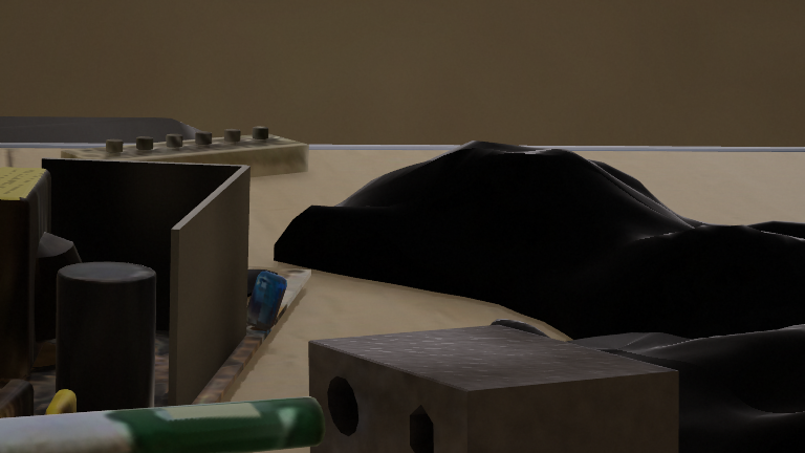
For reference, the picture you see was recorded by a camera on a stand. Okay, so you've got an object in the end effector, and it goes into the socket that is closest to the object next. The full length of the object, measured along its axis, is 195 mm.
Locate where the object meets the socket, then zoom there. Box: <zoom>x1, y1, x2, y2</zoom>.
<zoom>100, 133, 420, 453</zoom>
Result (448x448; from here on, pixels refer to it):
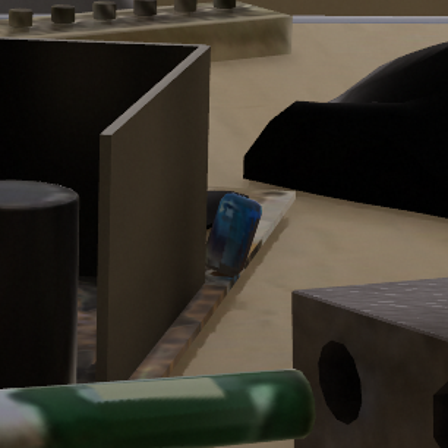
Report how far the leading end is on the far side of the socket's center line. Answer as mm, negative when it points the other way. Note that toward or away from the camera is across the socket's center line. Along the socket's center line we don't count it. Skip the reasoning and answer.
+0.5
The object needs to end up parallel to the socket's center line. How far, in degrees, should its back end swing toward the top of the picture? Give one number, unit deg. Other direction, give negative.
-1
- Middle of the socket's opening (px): (339, 382)
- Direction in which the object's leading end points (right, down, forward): [0.88, -0.04, 0.47]
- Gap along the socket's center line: 5.9 mm
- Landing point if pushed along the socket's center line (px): (339, 399)
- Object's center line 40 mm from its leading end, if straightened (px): (13, 431)
